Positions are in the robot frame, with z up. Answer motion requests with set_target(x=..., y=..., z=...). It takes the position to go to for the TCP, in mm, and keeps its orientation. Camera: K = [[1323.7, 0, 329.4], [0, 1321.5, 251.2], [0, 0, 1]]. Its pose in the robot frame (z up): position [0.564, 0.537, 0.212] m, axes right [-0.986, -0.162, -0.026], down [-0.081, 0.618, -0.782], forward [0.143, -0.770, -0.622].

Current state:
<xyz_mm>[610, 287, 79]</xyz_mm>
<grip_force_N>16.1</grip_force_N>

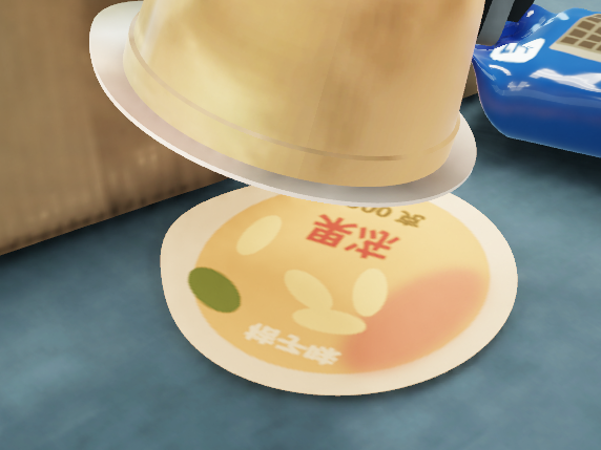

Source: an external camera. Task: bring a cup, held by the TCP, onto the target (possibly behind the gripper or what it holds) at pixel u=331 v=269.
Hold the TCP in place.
set_target(x=610, y=287, z=79)

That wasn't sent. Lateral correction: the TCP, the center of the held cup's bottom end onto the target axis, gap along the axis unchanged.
set_target(x=600, y=282, z=79)
